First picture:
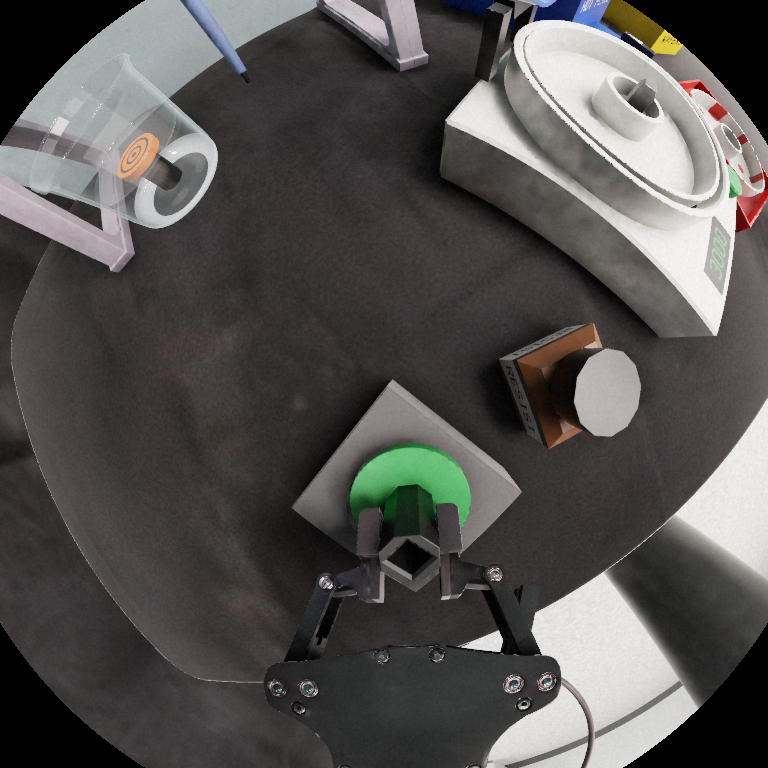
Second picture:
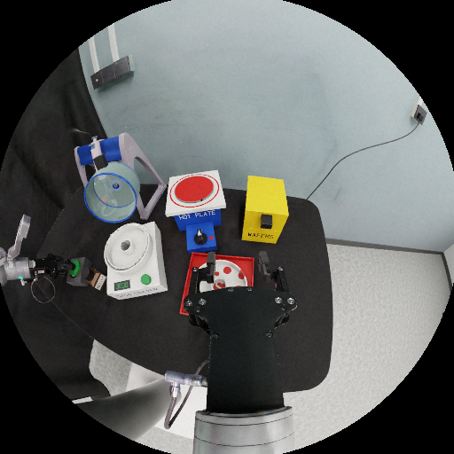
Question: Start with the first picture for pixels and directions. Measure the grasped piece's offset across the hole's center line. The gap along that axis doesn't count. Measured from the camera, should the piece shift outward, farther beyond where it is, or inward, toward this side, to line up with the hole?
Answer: Outward
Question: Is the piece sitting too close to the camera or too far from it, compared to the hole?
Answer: Too close
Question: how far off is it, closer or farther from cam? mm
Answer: closer, 9 mm
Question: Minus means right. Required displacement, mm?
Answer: 3 mm
